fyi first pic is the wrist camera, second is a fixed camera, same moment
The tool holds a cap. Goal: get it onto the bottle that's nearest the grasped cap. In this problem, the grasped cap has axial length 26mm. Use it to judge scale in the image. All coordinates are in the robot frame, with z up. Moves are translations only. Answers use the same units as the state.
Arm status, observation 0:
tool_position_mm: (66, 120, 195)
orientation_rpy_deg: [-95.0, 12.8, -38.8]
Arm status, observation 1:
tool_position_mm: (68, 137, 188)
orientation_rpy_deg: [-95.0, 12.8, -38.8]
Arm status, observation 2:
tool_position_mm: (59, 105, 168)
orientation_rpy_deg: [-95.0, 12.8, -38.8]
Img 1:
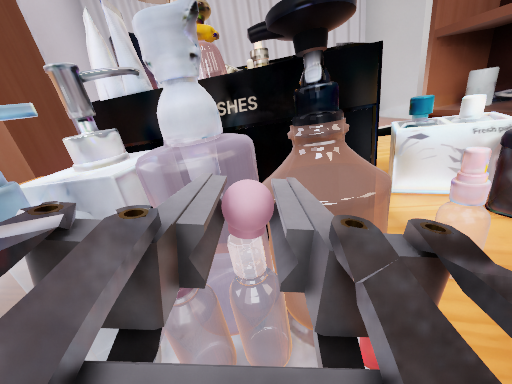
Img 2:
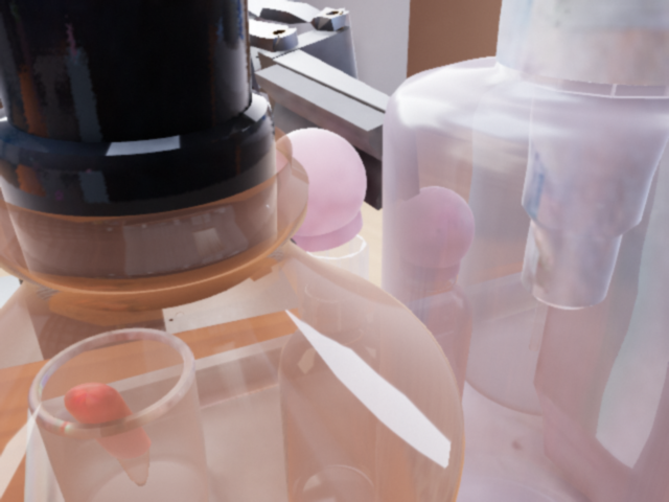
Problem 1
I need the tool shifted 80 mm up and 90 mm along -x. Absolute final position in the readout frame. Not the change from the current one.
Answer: (-31, 105, 248)
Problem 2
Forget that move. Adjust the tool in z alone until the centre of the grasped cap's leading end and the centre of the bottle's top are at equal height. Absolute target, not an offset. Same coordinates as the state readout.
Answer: (59, 105, 164)
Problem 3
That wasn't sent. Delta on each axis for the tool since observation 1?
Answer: (-9, -32, -20)
